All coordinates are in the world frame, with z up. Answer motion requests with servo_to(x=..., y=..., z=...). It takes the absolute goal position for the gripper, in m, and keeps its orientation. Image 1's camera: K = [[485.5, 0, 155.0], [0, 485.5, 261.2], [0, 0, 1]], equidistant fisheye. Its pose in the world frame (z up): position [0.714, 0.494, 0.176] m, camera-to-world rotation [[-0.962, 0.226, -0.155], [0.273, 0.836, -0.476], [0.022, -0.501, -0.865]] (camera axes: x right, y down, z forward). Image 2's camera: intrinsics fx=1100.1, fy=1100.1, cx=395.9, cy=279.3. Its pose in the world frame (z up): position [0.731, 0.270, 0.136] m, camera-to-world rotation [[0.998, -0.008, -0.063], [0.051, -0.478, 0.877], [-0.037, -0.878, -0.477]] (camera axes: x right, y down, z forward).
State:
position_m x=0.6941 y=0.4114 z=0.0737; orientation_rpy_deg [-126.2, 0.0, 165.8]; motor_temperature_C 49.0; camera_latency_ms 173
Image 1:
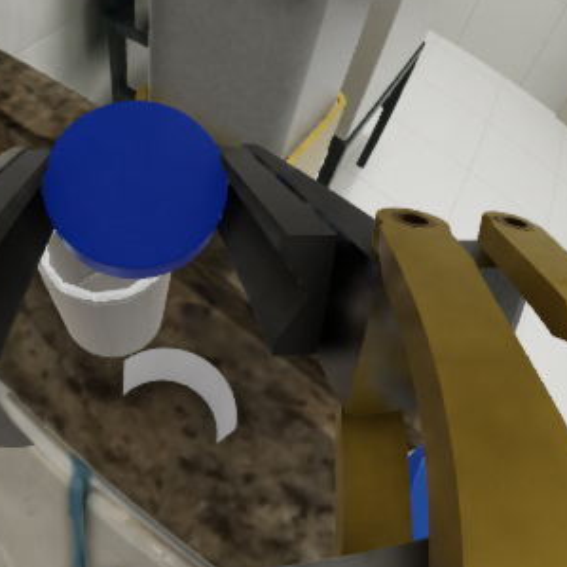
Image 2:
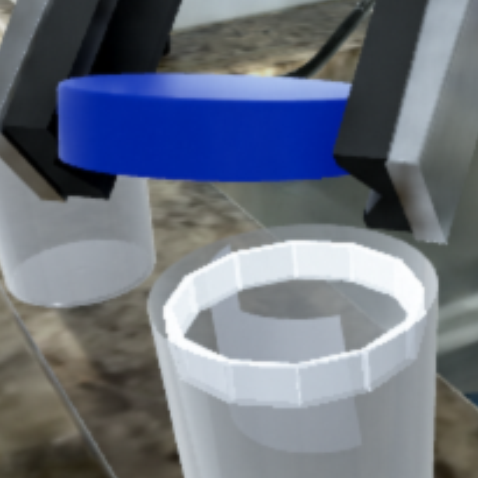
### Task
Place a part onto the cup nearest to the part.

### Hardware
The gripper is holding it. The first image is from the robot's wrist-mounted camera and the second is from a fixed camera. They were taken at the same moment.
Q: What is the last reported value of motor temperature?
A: 49.0 C
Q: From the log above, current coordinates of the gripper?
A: x=0.6941 y=0.4114 z=0.0737
